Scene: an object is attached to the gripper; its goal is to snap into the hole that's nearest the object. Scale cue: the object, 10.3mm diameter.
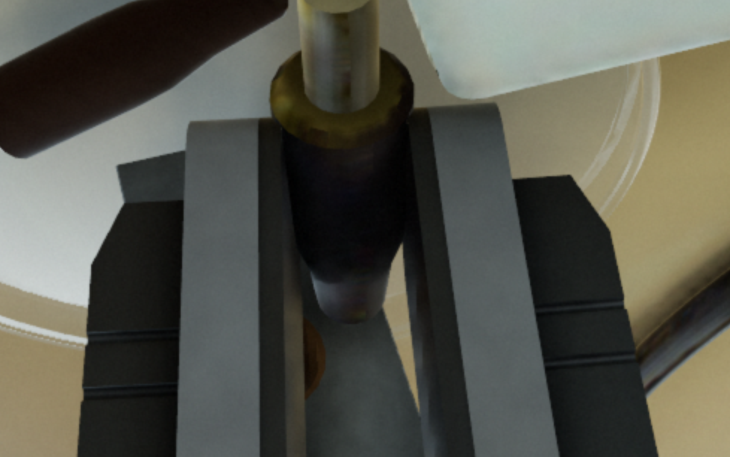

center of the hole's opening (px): [263, 359]
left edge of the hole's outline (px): [206, 363]
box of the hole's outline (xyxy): [206, 310, 319, 410]
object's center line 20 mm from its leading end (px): [345, 161]
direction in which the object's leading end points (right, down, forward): [0.00, 0.53, 0.85]
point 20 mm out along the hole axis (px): [246, 248]
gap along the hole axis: 8.7 mm
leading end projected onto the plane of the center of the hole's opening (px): [351, 342]
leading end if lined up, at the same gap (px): [256, 315]
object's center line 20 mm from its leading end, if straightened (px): [350, 167]
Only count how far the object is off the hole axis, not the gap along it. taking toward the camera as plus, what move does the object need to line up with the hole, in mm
+1.1 mm
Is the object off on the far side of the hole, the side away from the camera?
Yes
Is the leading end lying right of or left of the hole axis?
right
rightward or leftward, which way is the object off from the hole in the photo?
rightward
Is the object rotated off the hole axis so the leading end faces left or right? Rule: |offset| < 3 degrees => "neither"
neither
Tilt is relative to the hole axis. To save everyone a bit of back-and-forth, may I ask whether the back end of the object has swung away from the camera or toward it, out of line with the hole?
Away
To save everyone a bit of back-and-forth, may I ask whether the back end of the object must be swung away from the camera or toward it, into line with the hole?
Toward
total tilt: 2 degrees
